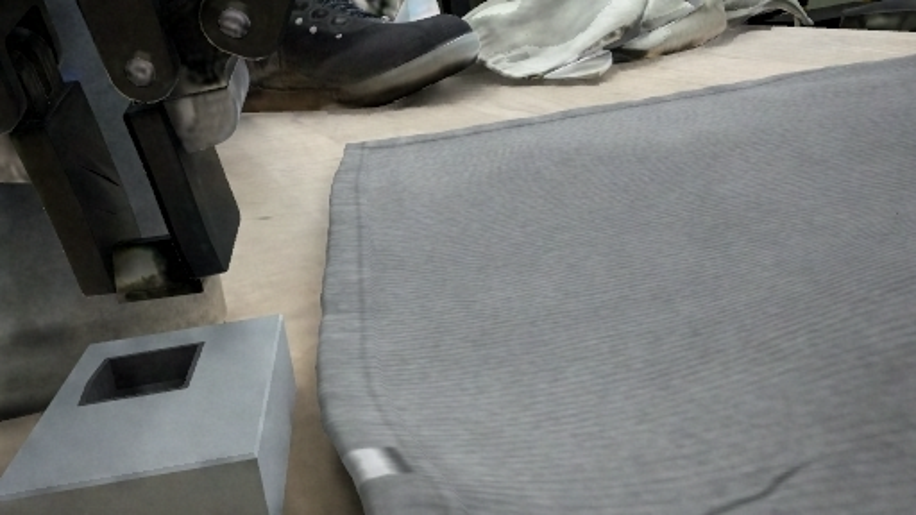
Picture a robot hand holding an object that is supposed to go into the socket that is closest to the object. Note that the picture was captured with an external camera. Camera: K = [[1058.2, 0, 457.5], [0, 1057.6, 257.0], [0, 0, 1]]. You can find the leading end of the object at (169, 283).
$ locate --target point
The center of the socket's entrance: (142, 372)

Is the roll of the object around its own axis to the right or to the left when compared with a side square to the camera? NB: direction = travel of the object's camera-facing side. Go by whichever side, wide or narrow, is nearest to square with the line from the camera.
Left
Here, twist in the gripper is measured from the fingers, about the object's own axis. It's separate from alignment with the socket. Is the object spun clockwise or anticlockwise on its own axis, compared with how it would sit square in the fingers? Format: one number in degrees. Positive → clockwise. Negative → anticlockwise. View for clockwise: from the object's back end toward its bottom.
-6
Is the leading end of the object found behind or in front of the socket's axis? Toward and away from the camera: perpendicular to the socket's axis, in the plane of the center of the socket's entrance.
Behind
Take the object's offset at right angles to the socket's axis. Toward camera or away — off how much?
13.1 mm away from the camera.
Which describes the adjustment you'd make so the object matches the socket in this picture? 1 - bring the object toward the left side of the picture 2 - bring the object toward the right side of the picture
1
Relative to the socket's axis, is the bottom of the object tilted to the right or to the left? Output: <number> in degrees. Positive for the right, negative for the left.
-1
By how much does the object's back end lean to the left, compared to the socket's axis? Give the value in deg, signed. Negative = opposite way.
-1
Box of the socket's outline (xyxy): [79, 344, 198, 403]
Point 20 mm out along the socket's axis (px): (119, 274)
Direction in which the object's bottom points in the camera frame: [0.12, 0.95, 0.28]
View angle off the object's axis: 75°
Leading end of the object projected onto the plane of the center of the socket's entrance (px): (182, 341)
